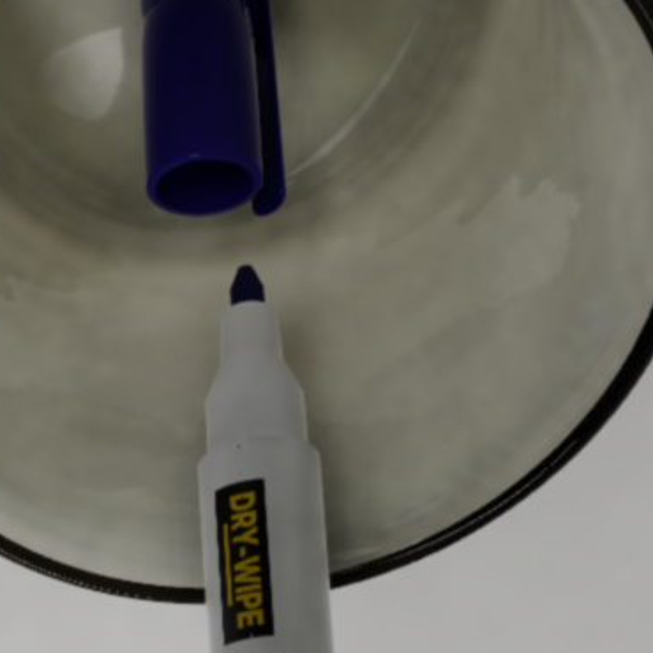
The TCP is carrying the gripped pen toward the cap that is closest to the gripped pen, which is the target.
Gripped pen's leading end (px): (245, 266)
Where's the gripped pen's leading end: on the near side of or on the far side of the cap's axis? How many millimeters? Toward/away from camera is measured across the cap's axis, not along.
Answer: 2 mm to the near side
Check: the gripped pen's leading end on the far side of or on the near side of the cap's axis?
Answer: Near side
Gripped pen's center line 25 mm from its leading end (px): (257, 438)
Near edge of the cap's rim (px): (202, 159)
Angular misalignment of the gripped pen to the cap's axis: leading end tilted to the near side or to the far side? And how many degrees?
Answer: 7° to the far side
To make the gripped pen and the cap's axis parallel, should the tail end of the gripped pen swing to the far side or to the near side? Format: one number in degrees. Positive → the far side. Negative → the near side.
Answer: 7
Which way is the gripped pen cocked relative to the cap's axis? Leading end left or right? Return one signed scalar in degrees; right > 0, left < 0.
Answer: 0
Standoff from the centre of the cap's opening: 13 mm
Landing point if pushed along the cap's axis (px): (240, 173)
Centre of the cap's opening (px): (204, 186)
